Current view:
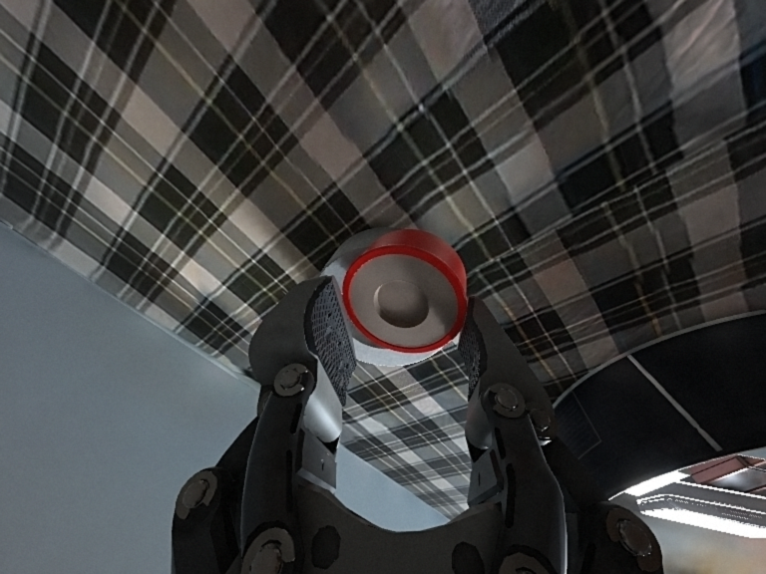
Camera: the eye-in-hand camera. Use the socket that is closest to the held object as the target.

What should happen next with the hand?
Tilt the held object's tail end 9° right, pivoting on its leading end. Move the held object 13 mm left and 29 mm away from the camera. Then guide it straight in.
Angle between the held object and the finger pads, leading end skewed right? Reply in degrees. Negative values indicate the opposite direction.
+11
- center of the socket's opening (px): [382, 315]
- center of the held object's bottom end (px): [411, 279]
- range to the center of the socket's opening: 14.3 cm
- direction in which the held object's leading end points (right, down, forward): [0.28, -0.48, 0.83]
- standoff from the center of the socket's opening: 4 mm
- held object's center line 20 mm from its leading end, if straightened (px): [409, 301]
